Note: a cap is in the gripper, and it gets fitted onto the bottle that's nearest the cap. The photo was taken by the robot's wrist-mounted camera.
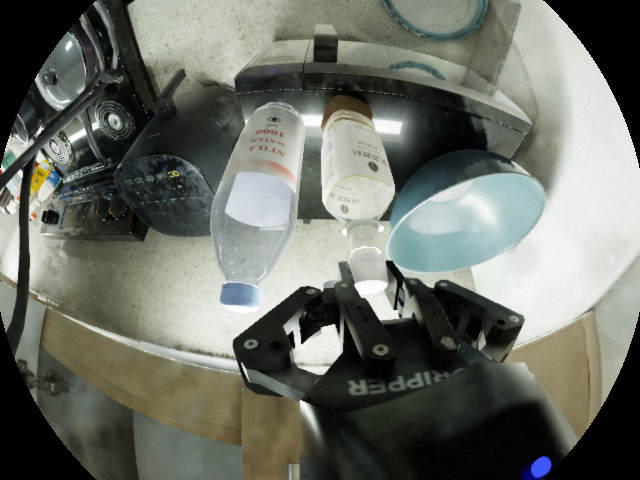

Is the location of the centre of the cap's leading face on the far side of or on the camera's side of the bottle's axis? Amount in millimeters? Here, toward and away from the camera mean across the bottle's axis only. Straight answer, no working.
1.9 mm to the far side

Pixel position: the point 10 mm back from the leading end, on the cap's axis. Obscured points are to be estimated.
[367, 275]

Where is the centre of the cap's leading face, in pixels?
[365, 263]

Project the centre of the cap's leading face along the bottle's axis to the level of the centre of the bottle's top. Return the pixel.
[365, 255]

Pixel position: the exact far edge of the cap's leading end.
[366, 271]

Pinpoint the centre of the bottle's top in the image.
[365, 254]

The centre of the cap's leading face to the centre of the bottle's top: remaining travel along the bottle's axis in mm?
6.5 mm

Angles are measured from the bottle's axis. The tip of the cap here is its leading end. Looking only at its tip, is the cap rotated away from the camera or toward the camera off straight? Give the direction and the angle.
Away from the camera, 5°

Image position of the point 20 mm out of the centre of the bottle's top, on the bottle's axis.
[367, 279]

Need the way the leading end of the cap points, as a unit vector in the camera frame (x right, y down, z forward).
[0.00, -0.82, 0.58]

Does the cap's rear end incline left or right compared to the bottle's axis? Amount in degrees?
2° right

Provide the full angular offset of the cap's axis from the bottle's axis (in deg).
5
